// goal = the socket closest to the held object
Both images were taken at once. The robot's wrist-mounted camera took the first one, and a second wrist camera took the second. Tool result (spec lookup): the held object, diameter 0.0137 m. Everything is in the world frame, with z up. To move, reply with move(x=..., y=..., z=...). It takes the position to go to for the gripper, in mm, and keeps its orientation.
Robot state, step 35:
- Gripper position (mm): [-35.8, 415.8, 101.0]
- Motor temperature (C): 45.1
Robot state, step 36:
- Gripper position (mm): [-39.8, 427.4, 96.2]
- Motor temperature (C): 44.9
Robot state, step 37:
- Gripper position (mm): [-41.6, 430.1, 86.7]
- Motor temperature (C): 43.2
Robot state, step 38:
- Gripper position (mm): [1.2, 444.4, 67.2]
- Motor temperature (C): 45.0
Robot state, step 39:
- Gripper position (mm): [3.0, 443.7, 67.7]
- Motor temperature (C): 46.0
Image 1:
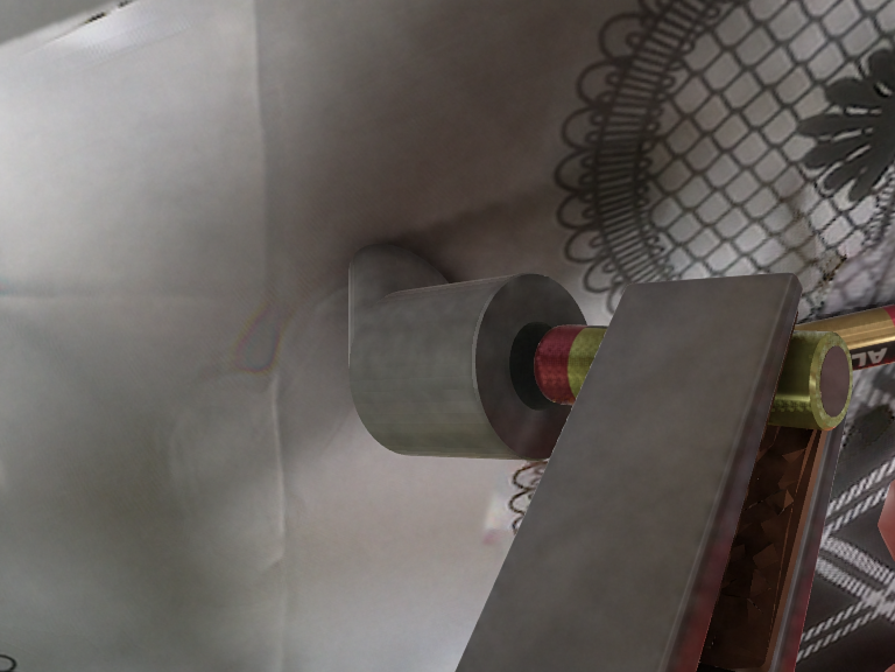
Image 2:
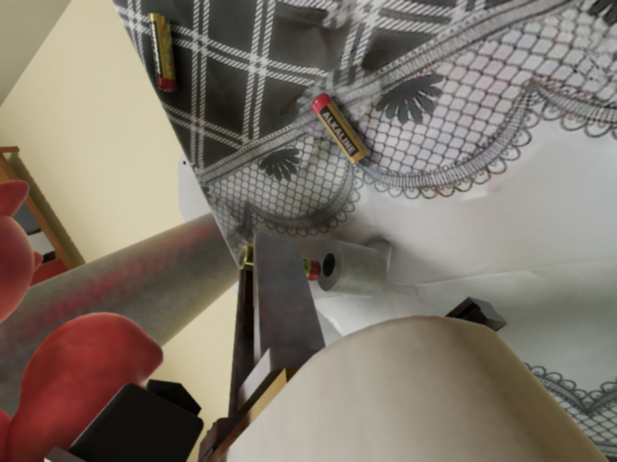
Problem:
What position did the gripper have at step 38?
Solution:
[1.2, 444.4, 67.2]

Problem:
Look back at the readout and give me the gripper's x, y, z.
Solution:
[3.0, 443.7, 67.7]
